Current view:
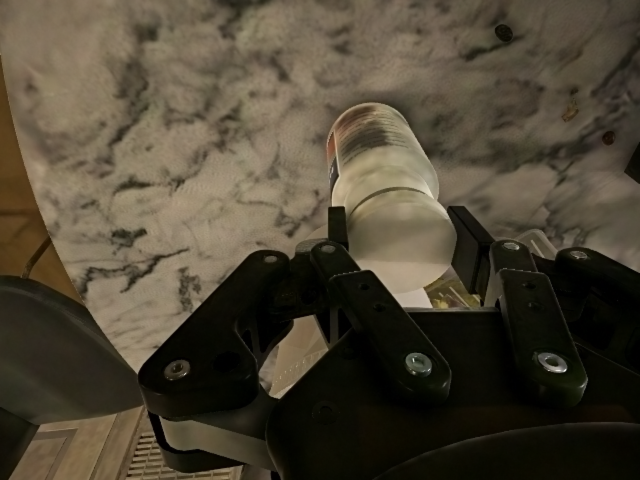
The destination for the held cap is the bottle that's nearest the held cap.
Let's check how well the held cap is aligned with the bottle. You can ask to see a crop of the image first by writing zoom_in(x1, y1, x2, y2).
zoom_in(320, 150, 480, 310)
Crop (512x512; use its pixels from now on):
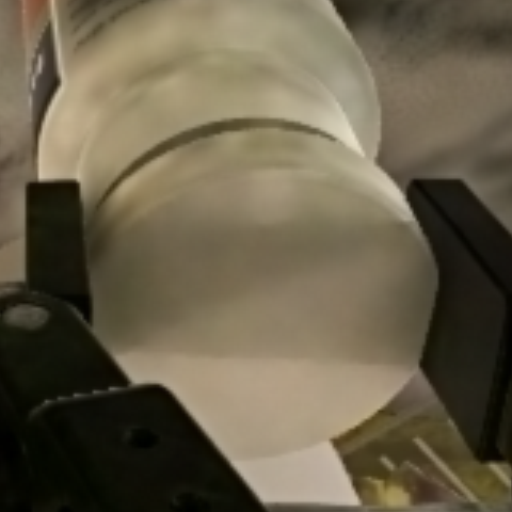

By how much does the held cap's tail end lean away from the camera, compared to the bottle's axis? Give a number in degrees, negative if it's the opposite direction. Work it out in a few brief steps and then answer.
Leading end at (242, 282)
10 mm back along its center line: (255, 326)
If it were straight, that would be at (255, 328)
The difference has a component of 1.7 px closer to the camera
At about 5.97 px/mm, that's 1.7 / 5.97 = 0.3 mm
Its tail end leans asin(0.3 / 10) = 2° that way, so its leading end points farther from the camera
Answer: -2

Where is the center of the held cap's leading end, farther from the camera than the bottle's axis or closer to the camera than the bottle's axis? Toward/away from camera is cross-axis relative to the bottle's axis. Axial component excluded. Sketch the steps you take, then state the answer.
Leading end at (242, 282), bottle at (234, 250)
Gap along the axis ≈ 3.3 mm
Pushed straight on, it lands at (238, 267)
Its miss has a component of 17.5 px farther from the camera
Scale that way ≈ 5.86 px/mm
Offset = 17.5 / 5.86 = 3.0 mm
Answer: Farther

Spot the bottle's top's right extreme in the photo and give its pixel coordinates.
(387, 207)

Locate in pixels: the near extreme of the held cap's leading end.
(200, 136)

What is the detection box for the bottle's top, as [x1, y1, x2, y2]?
[83, 116, 385, 365]

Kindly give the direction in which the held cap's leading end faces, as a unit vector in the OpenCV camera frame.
[-0.01, -0.58, 0.82]

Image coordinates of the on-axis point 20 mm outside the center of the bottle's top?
(261, 344)

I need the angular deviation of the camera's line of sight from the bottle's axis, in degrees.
37°
